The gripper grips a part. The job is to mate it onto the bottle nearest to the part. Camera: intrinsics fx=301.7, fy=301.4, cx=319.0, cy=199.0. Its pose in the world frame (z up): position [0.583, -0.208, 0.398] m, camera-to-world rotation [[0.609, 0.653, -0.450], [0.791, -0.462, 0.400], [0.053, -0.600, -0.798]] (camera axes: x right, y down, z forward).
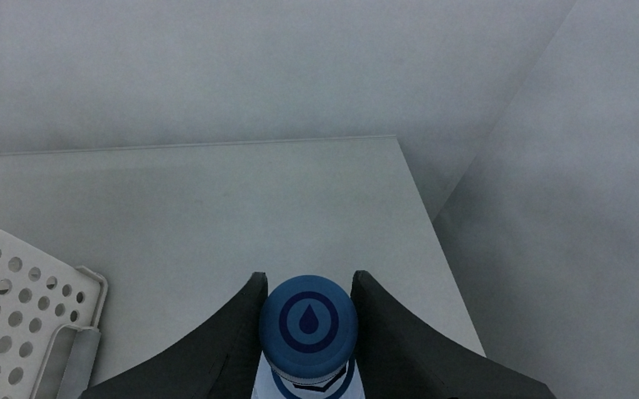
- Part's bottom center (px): (308, 331)
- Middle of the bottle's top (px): (314, 351)
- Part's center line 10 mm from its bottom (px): (308, 323)
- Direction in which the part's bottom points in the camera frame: [-0.05, 0.61, 0.79]
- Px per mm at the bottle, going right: 2.8
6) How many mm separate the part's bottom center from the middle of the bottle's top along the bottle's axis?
Unclear when looking along the axis: roughly 3 to 16 mm. A look from the side would help.
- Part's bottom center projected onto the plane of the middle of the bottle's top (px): (307, 339)
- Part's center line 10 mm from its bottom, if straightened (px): (308, 323)
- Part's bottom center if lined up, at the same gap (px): (315, 344)
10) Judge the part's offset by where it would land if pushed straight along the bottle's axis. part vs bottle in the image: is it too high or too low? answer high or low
high
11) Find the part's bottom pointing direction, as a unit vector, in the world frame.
[0.01, -0.01, -1.00]
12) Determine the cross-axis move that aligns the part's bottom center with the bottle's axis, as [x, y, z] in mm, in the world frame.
[4.7, -0.5, 0.0]
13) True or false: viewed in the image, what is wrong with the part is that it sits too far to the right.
False
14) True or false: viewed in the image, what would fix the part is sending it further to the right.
True
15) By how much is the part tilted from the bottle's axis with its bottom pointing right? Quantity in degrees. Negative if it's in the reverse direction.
0
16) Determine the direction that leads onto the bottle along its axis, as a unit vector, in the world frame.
[0.00, 0.00, -1.00]
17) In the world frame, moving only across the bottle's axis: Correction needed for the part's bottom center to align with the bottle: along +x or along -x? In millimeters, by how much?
4.7 mm +x
